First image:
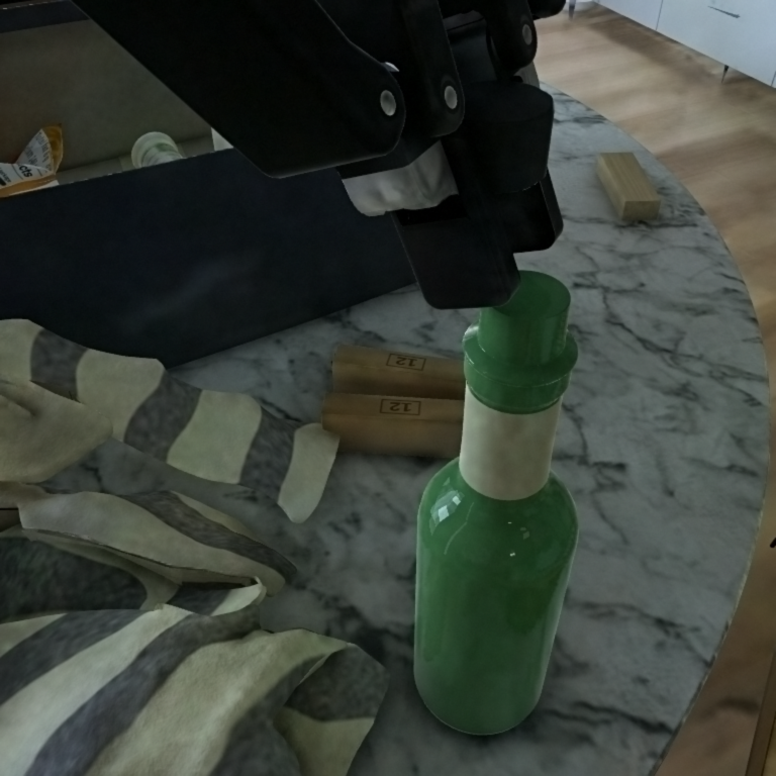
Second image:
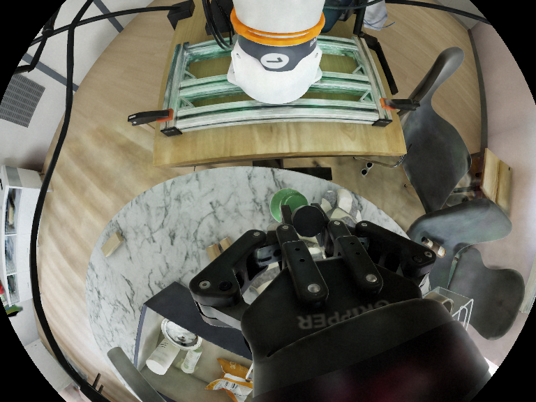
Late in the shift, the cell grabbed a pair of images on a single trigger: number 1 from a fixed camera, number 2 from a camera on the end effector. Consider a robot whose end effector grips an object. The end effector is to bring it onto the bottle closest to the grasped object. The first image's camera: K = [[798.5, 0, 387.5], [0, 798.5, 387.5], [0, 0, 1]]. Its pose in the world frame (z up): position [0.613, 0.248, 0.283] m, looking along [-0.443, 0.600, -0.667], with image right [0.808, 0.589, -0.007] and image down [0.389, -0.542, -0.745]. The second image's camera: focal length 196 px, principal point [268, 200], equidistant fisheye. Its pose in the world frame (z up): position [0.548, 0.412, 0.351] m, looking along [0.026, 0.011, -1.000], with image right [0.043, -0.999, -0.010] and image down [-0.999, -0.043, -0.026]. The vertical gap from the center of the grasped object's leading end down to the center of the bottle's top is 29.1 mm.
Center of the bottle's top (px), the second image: [296, 206]
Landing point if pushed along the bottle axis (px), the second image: [299, 217]
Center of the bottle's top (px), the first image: [526, 293]
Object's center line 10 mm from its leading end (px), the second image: [307, 221]

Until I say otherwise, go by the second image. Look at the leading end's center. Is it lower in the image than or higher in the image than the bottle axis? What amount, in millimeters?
Lower, 10.4 mm
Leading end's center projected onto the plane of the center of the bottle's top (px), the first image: [482, 284]
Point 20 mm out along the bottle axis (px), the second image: [300, 206]
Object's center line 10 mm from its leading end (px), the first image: [495, 123]
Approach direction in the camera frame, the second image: [0.01, 0.03, 1.00]
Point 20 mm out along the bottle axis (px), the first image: [537, 216]
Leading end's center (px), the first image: [492, 169]
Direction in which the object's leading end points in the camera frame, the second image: [0.00, 0.02, 1.00]
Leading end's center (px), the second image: [304, 220]
